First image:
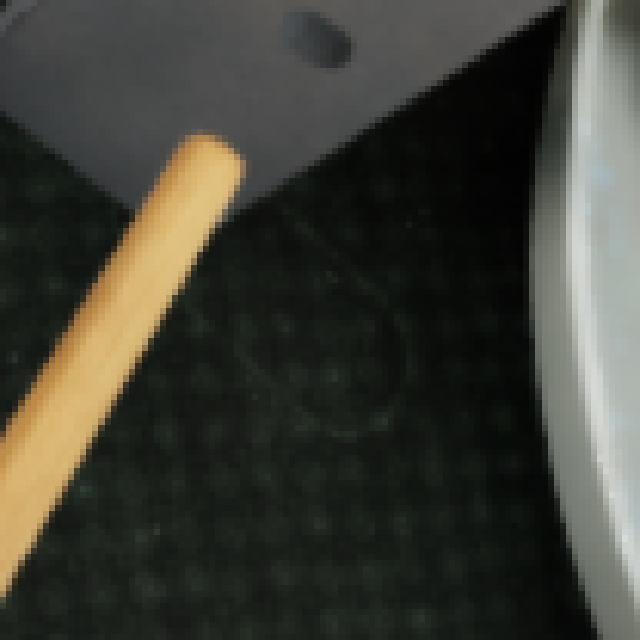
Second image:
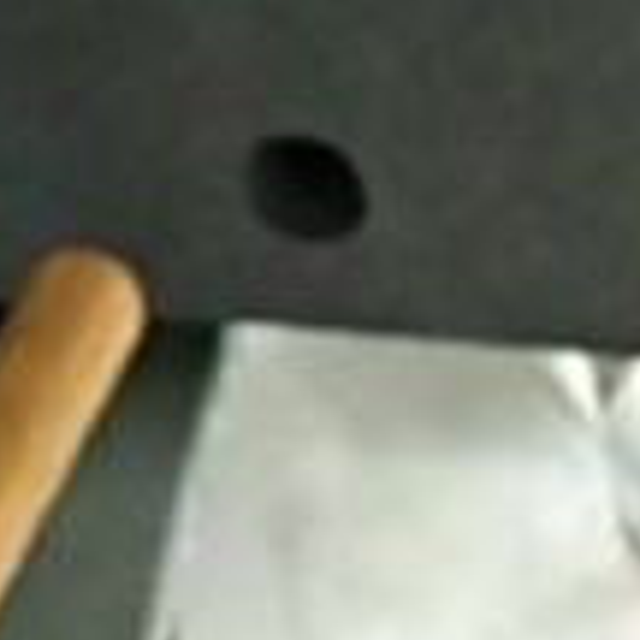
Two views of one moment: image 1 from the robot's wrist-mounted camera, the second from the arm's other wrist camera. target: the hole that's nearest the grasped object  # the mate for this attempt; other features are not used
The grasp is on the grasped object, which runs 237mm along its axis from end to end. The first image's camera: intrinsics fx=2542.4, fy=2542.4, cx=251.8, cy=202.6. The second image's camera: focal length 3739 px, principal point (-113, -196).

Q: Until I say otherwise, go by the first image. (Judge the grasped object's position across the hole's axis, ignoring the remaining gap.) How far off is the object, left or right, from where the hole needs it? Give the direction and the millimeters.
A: 2.1 mm left
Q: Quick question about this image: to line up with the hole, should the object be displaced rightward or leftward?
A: It should be displaced rightward.
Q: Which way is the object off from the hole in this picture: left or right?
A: left
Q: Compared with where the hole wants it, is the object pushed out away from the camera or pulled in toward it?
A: Pushed out
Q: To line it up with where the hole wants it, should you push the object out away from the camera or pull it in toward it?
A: Pull in
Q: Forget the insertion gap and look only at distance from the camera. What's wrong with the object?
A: Too far from the camera.
